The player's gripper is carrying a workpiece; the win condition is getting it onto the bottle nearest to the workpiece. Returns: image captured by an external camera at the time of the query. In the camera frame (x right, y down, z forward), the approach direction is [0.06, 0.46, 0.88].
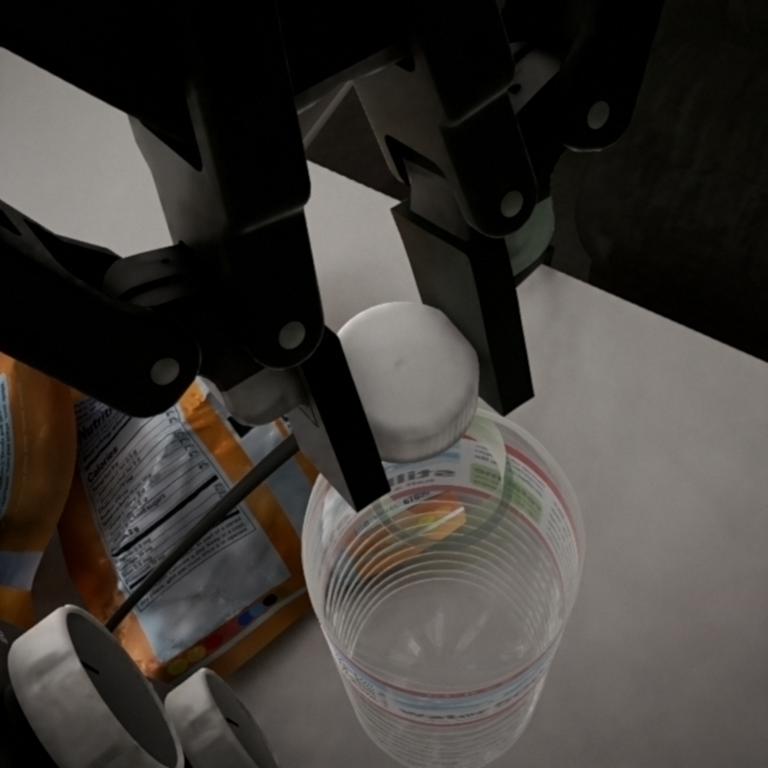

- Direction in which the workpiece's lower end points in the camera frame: [0.03, 0.47, 0.88]
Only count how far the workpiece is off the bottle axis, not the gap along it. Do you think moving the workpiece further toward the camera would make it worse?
No
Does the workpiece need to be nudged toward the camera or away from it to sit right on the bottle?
Toward it
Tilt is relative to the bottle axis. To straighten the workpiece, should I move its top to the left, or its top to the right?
Top to the left
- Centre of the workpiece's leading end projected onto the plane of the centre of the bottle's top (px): (406, 434)
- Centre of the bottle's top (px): (440, 478)
